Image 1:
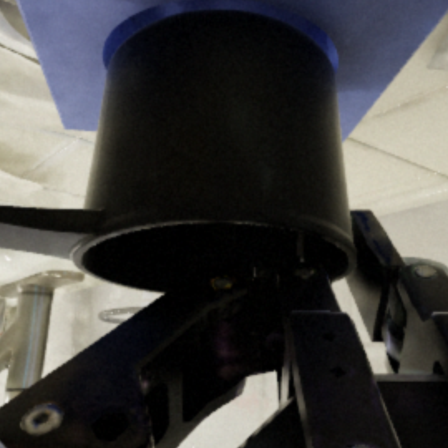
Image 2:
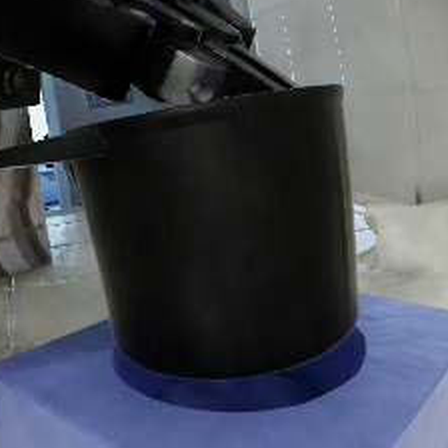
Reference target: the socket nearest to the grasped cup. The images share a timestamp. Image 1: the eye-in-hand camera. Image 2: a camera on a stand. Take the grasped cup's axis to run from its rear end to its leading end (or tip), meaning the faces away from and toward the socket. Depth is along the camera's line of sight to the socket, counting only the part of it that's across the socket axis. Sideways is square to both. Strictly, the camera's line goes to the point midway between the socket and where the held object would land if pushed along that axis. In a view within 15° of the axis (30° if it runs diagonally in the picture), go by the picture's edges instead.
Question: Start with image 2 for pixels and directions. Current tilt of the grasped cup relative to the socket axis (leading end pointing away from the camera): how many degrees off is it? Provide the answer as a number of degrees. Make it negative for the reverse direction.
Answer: -3
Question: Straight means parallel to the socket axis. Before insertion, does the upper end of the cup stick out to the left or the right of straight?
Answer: left
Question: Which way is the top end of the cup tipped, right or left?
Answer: It's tipped left.
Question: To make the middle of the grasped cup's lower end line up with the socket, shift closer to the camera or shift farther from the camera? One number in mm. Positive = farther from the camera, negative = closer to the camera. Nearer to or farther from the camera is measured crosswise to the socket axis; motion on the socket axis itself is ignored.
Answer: -0.5
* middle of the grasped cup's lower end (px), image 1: (221, 78)
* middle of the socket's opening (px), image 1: (221, 70)
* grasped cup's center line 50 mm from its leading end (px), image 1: (220, 227)
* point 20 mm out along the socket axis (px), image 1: (220, 128)
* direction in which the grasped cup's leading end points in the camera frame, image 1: [-0.02, -0.92, 0.40]
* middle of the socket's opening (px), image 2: (240, 344)
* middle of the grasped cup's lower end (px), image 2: (238, 333)
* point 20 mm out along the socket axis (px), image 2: (238, 276)
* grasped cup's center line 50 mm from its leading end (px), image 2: (212, 153)
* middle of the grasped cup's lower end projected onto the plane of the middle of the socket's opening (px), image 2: (238, 343)
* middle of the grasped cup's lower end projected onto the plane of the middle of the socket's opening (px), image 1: (222, 69)
